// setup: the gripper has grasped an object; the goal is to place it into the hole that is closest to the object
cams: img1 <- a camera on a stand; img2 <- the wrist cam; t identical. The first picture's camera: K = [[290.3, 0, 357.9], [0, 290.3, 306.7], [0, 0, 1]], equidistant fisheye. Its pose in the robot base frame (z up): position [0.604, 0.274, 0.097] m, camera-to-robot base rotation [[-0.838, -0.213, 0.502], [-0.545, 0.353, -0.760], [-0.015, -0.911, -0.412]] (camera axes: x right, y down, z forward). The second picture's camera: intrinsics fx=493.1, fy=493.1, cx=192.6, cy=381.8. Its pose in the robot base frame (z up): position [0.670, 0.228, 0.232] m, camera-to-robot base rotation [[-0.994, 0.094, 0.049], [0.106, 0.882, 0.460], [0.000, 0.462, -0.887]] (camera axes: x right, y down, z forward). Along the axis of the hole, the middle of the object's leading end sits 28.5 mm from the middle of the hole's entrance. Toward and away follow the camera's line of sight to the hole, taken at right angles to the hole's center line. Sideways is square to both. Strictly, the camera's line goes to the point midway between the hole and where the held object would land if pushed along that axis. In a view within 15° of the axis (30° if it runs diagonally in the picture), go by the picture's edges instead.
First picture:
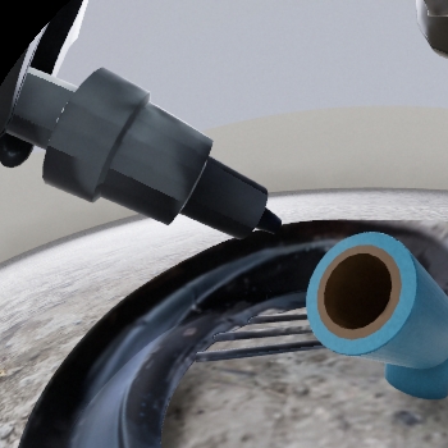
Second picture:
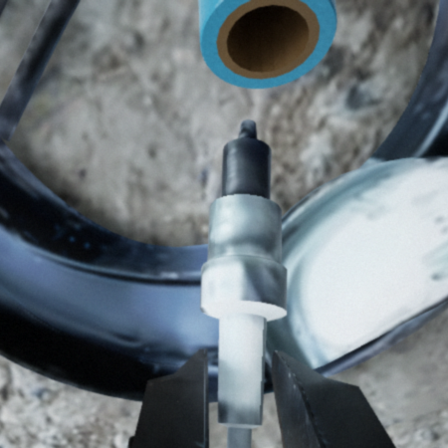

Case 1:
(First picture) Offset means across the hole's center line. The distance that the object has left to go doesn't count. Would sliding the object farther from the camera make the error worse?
Yes
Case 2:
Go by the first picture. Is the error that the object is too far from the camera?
Yes
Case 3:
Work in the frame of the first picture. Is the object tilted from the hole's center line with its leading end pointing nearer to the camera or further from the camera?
Nearer
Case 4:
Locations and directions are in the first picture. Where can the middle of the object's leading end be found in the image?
(276, 225)
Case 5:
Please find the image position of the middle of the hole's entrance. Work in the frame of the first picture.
(355, 290)
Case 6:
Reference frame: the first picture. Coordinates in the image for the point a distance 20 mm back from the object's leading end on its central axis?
(203, 186)
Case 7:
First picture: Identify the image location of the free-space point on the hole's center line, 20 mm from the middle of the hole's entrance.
(311, 264)
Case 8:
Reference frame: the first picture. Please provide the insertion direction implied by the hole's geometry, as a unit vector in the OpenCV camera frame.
[0.50, 0.25, 0.83]
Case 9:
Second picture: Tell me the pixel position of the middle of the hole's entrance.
(267, 41)
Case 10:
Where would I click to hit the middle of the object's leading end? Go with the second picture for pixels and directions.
(248, 124)
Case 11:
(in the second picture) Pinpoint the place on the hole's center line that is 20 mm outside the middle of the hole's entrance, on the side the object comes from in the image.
(270, 107)
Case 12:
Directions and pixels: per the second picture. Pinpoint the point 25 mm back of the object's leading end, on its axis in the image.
(245, 216)
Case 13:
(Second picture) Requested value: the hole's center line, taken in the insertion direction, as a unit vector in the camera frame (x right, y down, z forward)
[-0.03, -0.99, 0.13]
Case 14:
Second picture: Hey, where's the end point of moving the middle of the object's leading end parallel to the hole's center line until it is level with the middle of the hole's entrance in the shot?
(243, 25)
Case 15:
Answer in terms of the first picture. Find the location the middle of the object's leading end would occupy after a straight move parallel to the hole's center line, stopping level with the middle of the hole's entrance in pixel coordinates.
(343, 268)
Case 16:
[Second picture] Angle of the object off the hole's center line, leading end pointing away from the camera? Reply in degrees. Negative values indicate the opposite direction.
-1
